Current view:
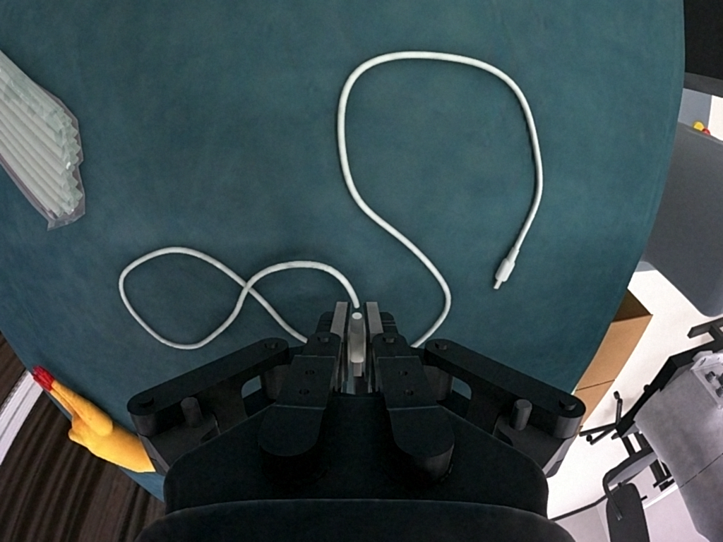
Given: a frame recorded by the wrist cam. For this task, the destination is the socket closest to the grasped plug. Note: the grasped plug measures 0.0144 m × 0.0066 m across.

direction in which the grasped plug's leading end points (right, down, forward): [-0.01, 0.80, 0.61]
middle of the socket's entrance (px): (361, 383)
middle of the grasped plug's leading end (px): (356, 366)
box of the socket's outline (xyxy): [354, 372, 369, 395]
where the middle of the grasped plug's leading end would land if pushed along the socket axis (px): (357, 383)
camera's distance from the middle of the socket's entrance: 18.0 cm
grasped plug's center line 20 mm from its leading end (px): (356, 341)
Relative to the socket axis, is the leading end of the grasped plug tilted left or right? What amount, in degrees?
1 deg left
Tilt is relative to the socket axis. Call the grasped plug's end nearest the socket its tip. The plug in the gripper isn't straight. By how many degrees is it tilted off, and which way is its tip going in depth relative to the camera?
5°, tip away from the camera
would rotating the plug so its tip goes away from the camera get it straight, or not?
no
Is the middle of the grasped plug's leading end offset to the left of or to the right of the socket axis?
left
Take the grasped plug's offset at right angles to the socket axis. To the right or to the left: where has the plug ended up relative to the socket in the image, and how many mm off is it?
To the left, 2.5 mm
